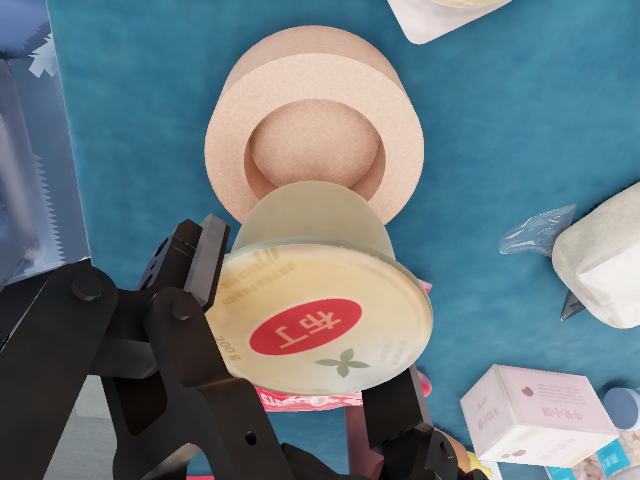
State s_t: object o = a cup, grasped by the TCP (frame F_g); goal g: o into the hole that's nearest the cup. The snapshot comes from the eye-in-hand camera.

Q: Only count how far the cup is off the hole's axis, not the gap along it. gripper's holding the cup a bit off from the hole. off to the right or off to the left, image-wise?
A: to the left
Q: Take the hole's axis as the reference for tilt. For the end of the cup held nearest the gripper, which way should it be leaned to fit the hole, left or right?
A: right
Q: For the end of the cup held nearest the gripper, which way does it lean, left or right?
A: left
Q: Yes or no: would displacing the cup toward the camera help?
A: Yes
